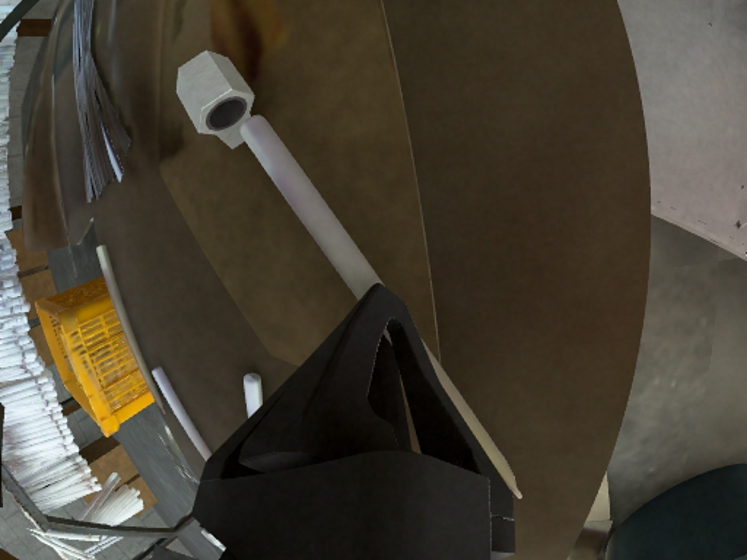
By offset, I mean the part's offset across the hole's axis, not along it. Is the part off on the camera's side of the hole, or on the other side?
the camera's side
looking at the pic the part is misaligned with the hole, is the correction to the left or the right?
to the left
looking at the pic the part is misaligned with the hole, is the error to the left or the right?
to the right
